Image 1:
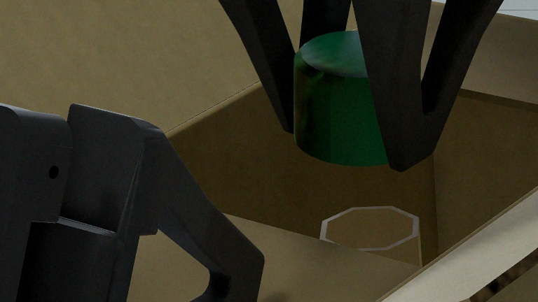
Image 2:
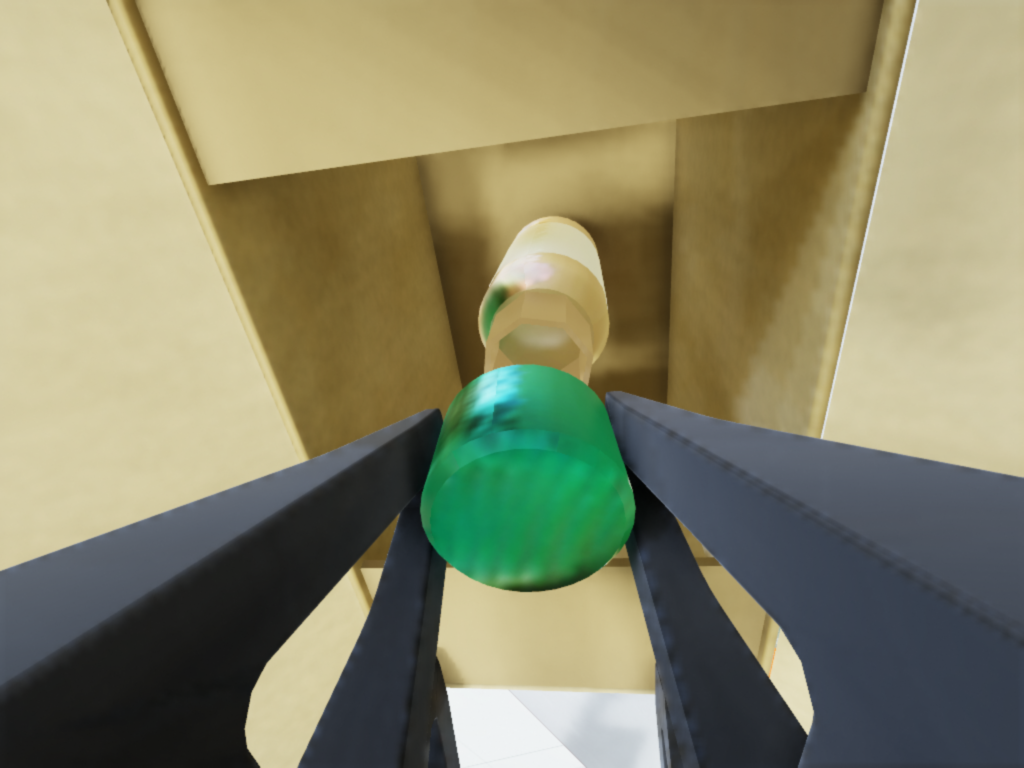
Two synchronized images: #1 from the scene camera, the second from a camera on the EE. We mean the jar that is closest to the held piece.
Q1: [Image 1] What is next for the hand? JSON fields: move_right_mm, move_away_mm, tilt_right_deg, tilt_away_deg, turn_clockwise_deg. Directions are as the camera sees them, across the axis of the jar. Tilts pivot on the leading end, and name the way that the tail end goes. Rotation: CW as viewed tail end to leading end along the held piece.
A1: {"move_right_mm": 1.6, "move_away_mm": 1.0, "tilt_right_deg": -5, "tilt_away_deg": 3, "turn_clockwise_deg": 0}
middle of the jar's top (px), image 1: (369, 227)
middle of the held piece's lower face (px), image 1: (356, 137)
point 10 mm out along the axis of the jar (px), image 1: (366, 192)
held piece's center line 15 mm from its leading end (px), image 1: (357, 83)
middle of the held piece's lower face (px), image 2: (527, 439)
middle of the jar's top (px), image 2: (536, 369)
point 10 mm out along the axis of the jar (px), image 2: (534, 390)
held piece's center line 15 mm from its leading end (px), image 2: (529, 491)
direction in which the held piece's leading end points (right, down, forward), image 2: [0.01, -0.45, 0.89]
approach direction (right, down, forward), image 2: [0.10, -0.47, 0.87]
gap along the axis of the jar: 25.8 mm
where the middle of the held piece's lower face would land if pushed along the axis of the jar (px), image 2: (534, 376)
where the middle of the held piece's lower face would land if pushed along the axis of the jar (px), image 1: (363, 229)

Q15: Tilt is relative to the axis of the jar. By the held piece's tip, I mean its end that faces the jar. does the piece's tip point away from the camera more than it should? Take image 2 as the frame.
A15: yes
